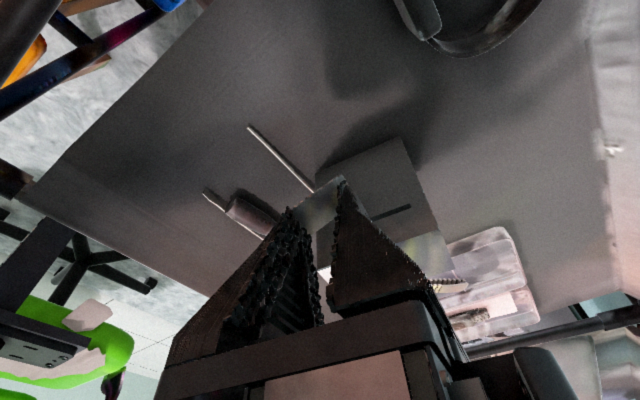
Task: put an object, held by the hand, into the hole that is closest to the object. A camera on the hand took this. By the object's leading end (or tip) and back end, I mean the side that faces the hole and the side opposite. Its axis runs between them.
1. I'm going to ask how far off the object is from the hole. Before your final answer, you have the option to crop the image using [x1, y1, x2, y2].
[260, 120, 490, 350]
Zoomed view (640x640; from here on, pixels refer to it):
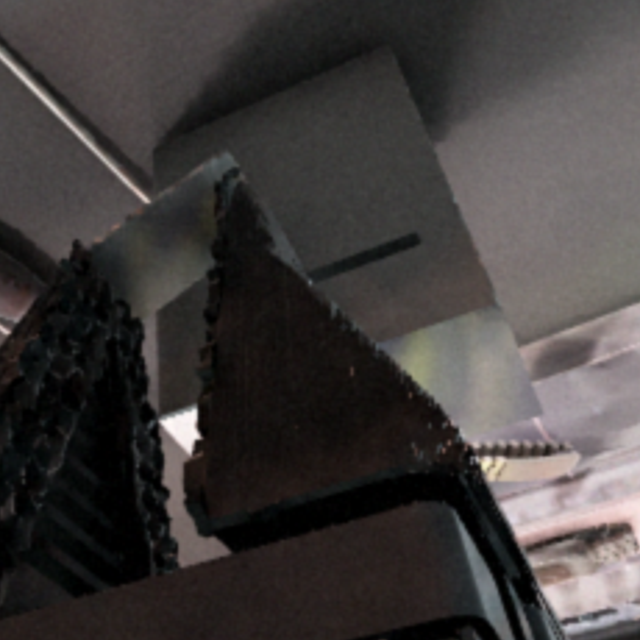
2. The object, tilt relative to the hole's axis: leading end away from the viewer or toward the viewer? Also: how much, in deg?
1° away
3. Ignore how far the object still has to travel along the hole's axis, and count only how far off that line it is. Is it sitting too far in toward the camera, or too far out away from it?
Too far in toward the camera
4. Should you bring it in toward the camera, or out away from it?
Out away from it
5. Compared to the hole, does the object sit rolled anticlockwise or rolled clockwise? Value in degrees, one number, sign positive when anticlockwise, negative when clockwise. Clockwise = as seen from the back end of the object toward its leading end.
22
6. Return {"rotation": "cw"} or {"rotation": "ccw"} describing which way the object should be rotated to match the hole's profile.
{"rotation": "cw"}
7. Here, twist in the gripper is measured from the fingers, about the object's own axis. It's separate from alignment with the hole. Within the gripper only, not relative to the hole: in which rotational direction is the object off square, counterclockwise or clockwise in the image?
Counterclockwise
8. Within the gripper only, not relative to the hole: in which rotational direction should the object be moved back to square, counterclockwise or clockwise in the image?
Clockwise
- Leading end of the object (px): [203, 275]
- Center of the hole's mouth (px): [339, 267]
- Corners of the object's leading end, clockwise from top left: [134, 321], [268, 224], [272, 228], [137, 327]
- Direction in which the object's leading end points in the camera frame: [0.47, 0.64, 0.61]
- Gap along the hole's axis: 19.1 mm
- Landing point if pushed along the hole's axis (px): [247, 336]
